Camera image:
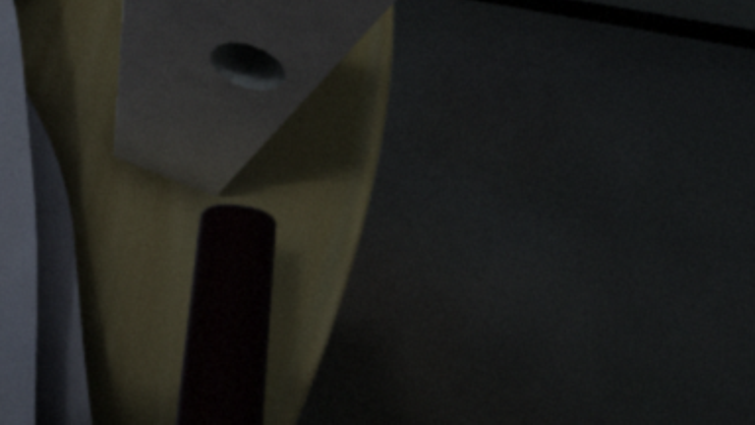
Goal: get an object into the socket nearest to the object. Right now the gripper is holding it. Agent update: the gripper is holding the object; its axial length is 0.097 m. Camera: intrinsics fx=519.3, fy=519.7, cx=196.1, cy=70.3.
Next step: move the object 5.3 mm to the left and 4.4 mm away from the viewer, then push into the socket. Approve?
No. Swing the object's tail end 12° to the left and 8° toward the viewer, pivoting on its leading end. Then make that move, and push it straight in.
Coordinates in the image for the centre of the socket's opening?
x=247, y=67
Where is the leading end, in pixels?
x=239, y=208
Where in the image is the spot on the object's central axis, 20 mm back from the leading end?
x=224, y=371
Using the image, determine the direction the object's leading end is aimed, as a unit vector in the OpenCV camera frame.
[0.12, -0.93, 0.35]
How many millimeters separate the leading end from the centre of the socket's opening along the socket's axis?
24.1 mm
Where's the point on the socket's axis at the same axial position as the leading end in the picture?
x=201, y=203
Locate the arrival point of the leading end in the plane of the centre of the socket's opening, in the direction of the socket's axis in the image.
x=282, y=64
